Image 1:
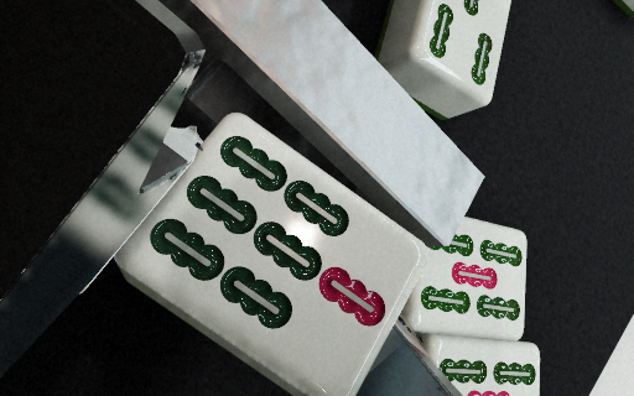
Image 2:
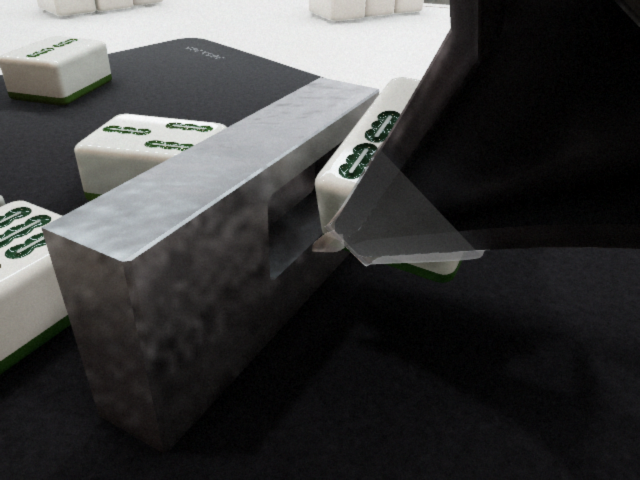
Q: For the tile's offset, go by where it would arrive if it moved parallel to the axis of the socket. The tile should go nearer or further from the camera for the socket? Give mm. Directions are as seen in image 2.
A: Nearer, 2 mm.
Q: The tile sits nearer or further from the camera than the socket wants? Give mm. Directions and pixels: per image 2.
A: Further, 2 mm.
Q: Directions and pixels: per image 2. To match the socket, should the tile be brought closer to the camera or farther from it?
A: Closer
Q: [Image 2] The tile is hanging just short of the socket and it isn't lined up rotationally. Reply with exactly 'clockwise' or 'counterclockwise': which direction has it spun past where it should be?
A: counterclockwise
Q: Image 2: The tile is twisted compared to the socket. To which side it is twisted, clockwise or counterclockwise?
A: Counterclockwise
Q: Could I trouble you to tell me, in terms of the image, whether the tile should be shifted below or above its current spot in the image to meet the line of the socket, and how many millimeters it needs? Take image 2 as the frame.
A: Below, 13 mm
